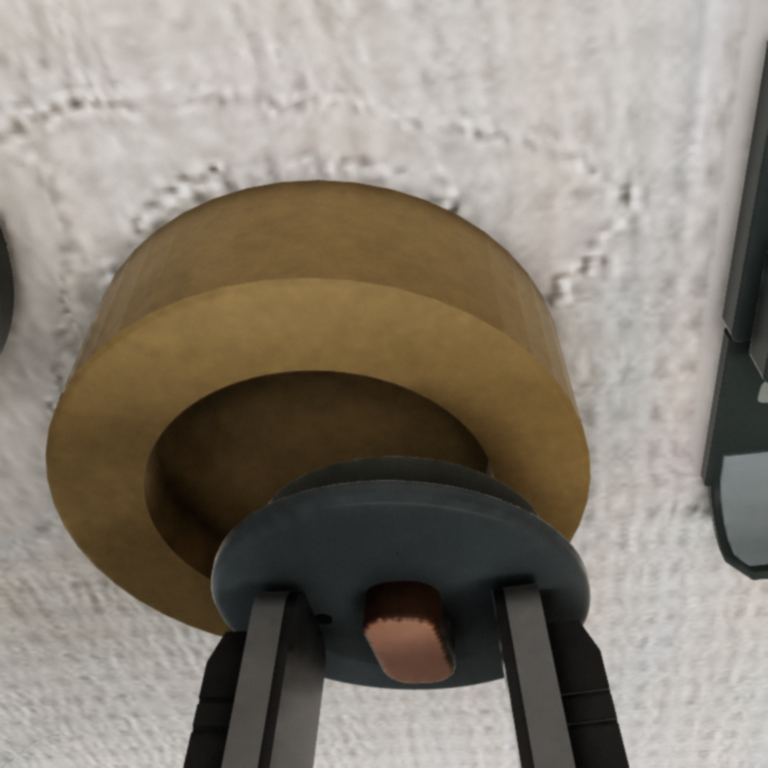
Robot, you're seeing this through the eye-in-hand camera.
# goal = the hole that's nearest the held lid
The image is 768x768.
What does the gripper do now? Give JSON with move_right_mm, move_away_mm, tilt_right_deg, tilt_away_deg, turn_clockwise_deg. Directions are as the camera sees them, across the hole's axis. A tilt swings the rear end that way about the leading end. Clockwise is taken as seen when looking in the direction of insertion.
{"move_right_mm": -14.6, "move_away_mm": 6.8, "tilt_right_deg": 3, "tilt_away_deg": -7, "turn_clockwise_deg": 0}
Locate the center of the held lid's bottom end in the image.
(401, 544)
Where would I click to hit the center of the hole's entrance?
(321, 505)
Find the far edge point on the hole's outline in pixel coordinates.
(324, 608)
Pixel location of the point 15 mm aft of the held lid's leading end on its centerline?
(398, 624)
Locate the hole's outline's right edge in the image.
(494, 507)
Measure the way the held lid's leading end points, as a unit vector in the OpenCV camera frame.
[0.05, -0.73, 0.68]
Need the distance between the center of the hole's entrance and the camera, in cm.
16.3 cm
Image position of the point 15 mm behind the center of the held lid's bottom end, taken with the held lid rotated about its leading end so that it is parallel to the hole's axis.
(404, 619)
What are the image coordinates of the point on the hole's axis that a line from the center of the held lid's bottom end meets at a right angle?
(317, 567)
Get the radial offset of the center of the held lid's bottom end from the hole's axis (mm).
16.1 mm
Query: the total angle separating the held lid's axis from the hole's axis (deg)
7°
